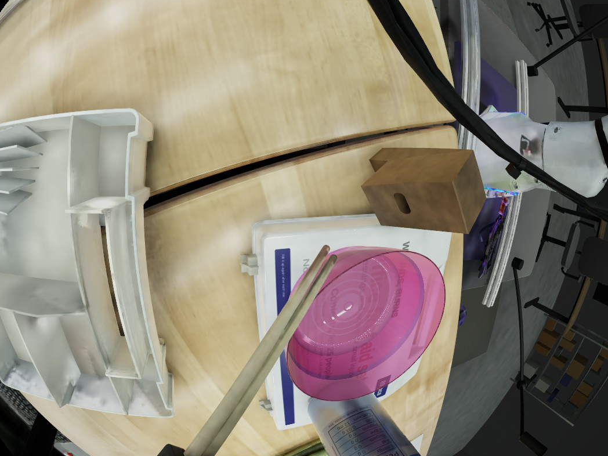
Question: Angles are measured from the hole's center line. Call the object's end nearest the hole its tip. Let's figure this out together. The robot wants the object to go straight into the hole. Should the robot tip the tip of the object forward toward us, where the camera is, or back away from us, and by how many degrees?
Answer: Forward toward us, 10 degrees.
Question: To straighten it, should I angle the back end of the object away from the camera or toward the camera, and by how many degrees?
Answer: Away from the camera, 10 degrees
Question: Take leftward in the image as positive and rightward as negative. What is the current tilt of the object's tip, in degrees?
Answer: 13°
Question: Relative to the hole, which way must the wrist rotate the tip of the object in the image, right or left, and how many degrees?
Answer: Right, 13 degrees
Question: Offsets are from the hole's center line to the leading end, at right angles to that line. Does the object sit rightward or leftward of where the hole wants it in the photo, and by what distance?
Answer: Leftward, 10 mm
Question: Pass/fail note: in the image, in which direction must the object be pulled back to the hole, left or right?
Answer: Right
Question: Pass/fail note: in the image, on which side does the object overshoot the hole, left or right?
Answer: Left
